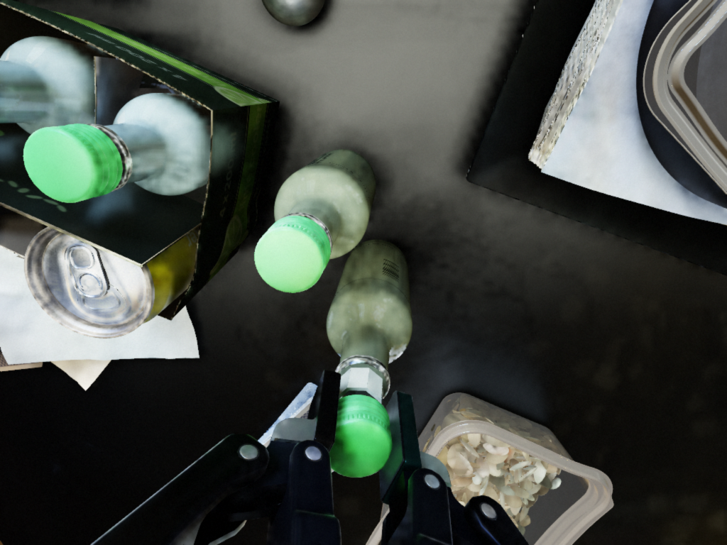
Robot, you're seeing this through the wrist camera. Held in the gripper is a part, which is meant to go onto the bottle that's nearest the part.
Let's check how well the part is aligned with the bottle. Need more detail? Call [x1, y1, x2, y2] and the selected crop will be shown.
[290, 390, 410, 510]
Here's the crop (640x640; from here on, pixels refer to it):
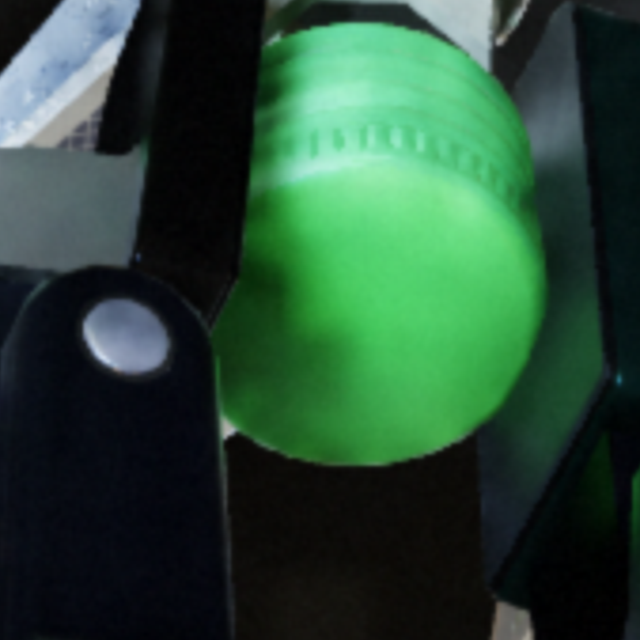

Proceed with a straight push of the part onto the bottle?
No. Tilt the part's rear end 7° to the left and 5° away from the viewer, pivoting on its leading end. Then slide it straight on.
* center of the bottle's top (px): (364, 89)
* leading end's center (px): (354, 162)
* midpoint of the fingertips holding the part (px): (371, 59)
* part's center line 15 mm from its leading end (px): (362, 302)
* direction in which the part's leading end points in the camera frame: [-0.05, -0.30, 0.95]
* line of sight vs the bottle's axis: 39°
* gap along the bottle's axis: 8 mm
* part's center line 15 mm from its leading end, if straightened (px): (333, 315)
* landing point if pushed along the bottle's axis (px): (364, 88)
